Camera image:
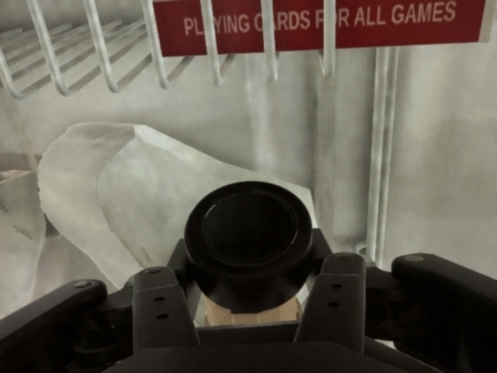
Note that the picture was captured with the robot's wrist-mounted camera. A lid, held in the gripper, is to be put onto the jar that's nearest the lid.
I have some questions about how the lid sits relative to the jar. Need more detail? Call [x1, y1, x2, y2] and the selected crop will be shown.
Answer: [130, 123, 380, 373]
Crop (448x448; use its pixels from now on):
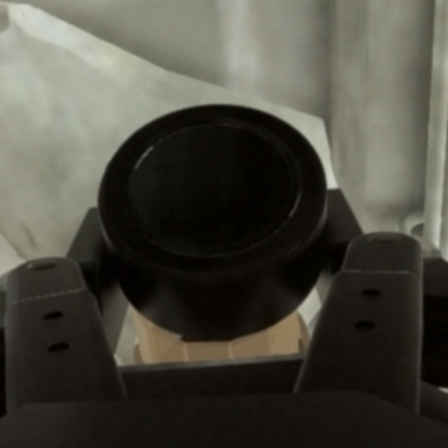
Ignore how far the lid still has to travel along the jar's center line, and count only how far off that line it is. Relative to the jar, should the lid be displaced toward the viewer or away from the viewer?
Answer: Away from the viewer
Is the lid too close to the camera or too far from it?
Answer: Too close
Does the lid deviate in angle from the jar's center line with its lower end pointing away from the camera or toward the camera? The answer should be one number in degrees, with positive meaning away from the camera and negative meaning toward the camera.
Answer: 16
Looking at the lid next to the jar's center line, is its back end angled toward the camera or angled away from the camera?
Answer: toward
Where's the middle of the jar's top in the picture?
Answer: [214, 285]
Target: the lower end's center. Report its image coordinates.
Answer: [218, 244]
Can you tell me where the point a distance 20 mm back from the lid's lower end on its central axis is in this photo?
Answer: [210, 182]
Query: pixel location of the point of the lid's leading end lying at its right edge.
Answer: [323, 232]
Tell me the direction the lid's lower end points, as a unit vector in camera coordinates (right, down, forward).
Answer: [0.08, 0.71, 0.70]
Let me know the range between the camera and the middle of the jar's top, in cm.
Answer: 17.9 cm
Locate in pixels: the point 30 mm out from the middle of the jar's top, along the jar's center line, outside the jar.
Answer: [201, 175]
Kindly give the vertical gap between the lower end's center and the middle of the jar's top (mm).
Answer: 17 mm
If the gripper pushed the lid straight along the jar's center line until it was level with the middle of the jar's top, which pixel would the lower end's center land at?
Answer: [225, 307]
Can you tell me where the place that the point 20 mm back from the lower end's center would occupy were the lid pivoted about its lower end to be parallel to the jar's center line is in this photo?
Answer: [210, 163]
